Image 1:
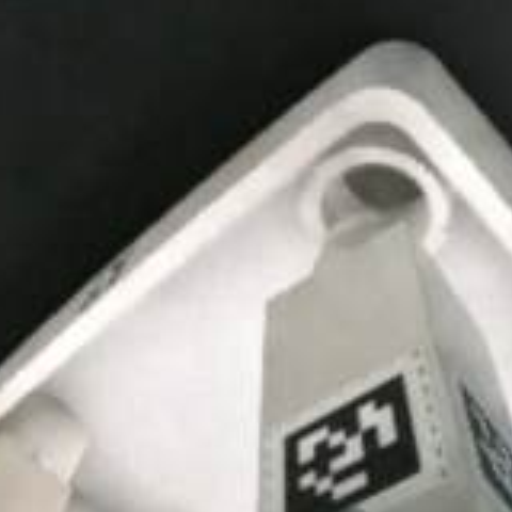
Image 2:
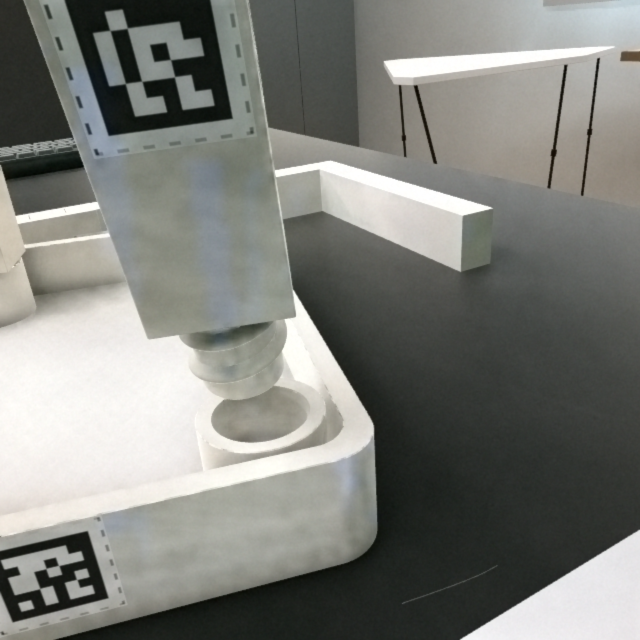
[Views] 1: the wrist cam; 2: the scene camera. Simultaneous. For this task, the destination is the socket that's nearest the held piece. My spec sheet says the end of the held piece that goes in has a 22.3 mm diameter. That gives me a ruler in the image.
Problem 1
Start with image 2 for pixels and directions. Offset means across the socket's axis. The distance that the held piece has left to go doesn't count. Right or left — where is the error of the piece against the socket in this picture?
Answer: Left
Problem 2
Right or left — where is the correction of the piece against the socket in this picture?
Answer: Right
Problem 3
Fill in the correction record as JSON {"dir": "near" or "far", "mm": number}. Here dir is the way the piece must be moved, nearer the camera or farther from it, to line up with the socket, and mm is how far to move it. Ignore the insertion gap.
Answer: {"dir": "near", "mm": 2.4}
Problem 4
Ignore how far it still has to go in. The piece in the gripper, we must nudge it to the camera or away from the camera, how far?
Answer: To the camera, 2.4 mm.
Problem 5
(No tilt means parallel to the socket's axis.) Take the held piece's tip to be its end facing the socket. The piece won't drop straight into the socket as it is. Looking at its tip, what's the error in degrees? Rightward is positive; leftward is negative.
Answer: +4°
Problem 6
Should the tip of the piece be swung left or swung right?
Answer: It should be swung left.
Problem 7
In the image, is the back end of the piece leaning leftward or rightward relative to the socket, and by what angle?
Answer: Leftward, 4°
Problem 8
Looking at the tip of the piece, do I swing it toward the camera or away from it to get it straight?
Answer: Toward
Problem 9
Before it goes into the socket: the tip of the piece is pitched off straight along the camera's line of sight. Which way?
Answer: Away from the lens
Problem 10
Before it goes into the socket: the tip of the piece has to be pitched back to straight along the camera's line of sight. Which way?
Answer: Toward the lens
